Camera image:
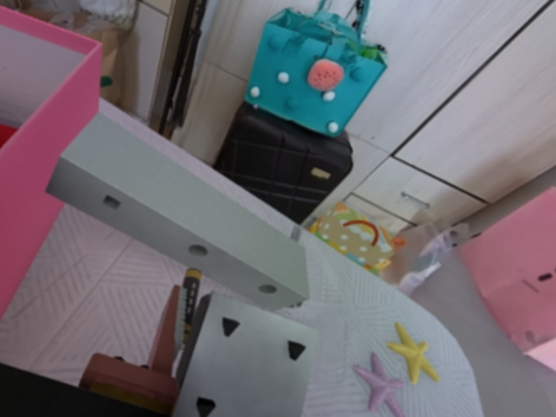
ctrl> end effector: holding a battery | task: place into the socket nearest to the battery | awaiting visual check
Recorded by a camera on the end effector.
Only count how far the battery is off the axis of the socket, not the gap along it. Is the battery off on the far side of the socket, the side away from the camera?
No
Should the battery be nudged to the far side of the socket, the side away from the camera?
Yes
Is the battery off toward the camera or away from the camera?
toward the camera
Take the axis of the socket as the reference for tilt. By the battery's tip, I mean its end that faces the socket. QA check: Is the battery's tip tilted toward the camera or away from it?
The tip is tilted 7° away from the camera.
